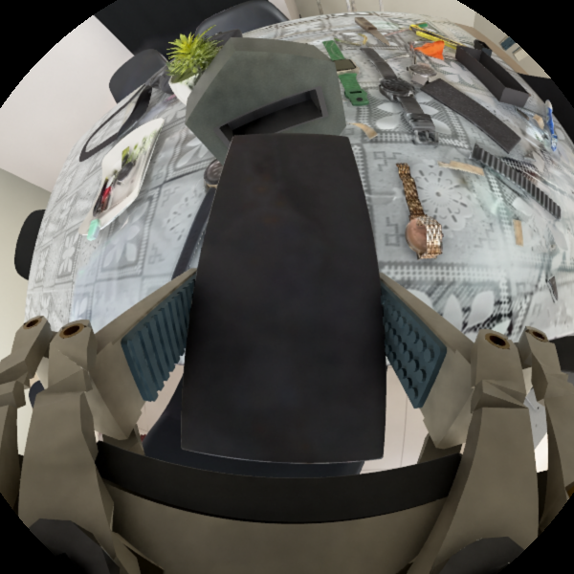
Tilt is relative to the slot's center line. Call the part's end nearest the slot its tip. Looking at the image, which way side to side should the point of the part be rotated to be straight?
Left
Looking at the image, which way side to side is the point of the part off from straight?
Right
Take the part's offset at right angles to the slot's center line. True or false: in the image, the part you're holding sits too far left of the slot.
False
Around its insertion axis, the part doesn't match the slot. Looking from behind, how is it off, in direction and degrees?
Clockwise by 17°
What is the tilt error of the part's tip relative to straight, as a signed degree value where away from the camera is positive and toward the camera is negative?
+10°
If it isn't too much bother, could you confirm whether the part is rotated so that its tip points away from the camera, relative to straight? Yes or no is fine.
Yes
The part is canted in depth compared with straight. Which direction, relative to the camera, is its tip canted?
Away from the camera
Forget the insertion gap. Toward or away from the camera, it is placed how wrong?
Too much toward the camera
